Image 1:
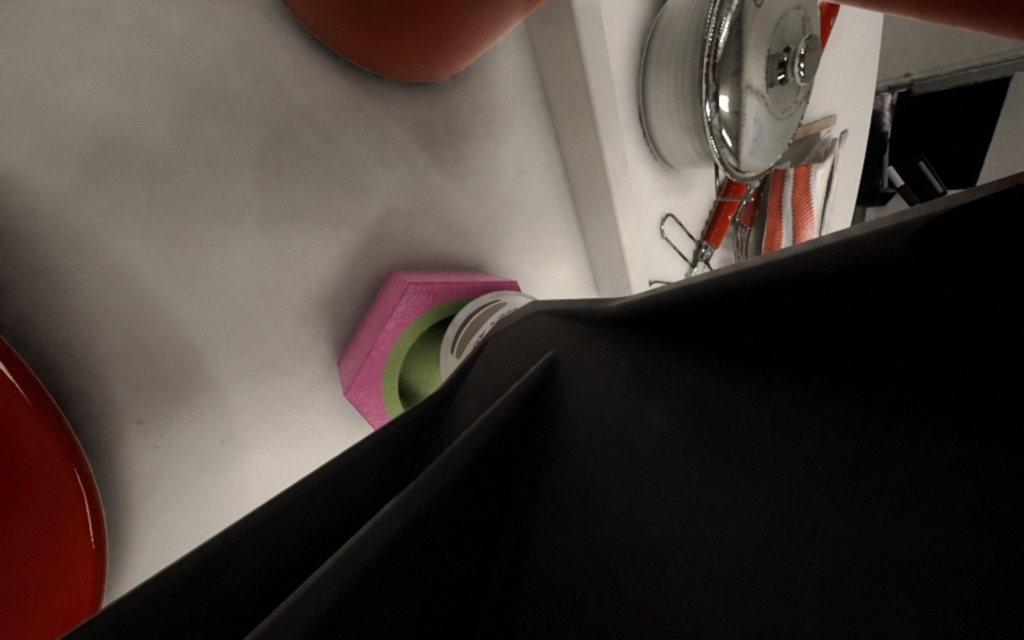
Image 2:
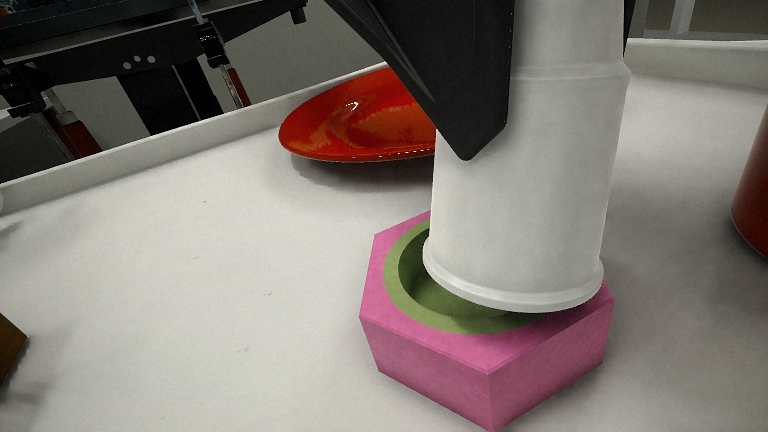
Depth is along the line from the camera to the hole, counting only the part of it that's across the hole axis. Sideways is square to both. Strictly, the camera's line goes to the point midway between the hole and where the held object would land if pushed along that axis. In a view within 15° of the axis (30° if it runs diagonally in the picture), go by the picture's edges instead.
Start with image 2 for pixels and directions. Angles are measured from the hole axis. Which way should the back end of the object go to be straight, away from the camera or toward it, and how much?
Toward the camera, 11.5 degrees.
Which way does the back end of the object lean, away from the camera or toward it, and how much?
Away from the camera, 11.5 degrees.
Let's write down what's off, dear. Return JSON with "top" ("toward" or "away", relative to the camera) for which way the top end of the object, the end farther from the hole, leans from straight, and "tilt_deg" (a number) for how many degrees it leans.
{"top": "away", "tilt_deg": 11.5}
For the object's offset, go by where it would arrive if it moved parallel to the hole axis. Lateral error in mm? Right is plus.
10 mm
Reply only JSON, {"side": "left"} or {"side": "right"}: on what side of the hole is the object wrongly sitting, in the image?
{"side": "right"}
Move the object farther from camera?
Yes
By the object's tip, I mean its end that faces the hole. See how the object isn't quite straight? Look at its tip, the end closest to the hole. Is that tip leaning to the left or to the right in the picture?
Left
